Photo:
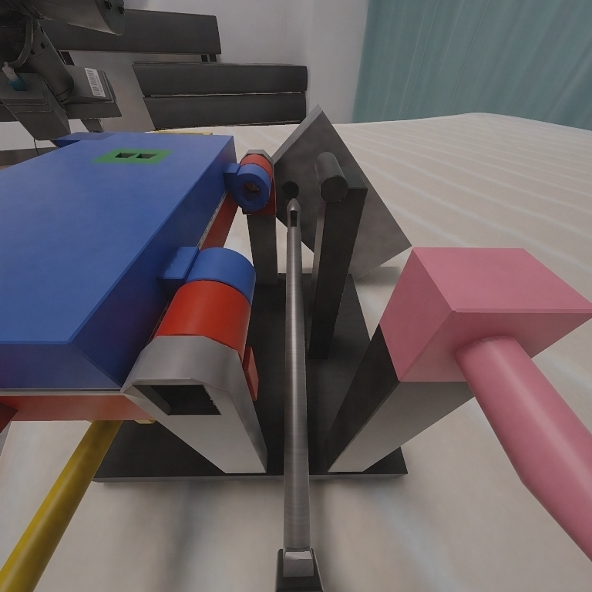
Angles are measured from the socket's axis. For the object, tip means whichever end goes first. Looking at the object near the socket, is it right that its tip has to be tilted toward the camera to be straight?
No

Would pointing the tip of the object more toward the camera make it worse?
Yes

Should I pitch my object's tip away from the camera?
Yes.

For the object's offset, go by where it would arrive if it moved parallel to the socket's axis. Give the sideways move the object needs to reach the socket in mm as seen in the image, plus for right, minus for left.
-2.3 mm
